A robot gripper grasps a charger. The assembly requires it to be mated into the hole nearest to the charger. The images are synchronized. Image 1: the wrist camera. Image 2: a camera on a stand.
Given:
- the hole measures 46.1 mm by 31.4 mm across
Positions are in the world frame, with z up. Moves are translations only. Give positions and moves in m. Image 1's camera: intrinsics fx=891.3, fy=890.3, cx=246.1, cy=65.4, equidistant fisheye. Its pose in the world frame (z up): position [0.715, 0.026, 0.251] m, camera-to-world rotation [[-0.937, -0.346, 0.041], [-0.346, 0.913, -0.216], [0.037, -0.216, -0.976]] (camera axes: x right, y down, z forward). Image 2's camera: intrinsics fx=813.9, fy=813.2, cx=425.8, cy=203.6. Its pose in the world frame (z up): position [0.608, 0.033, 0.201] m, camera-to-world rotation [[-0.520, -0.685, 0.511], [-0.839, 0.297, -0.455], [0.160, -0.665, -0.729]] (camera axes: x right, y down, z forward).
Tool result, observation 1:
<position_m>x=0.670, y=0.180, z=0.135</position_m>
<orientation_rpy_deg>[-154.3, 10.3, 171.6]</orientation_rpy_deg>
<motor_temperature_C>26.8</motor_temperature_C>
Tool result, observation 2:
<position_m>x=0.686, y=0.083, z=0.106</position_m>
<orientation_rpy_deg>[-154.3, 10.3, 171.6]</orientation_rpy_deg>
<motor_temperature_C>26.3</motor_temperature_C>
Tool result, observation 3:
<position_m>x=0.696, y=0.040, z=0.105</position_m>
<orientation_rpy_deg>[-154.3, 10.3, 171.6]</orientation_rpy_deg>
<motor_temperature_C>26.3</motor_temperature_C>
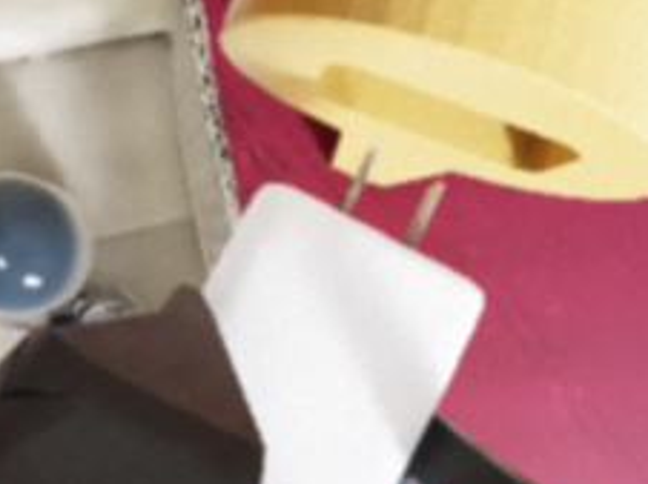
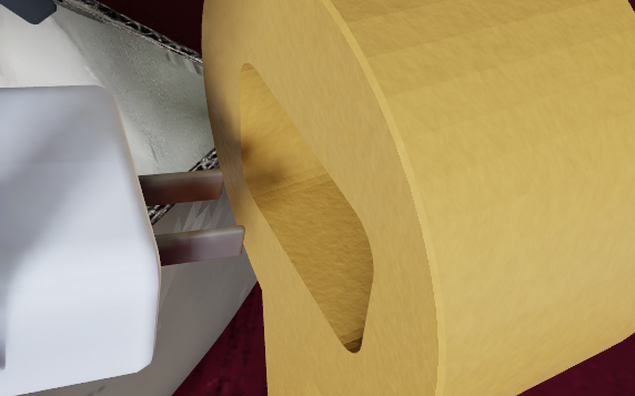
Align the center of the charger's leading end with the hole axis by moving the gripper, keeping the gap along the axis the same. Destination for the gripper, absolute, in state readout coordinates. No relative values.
x=0.692, y=0.040, z=0.105
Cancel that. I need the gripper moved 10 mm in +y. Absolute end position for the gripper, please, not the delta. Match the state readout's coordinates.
x=0.696, y=0.050, z=0.105
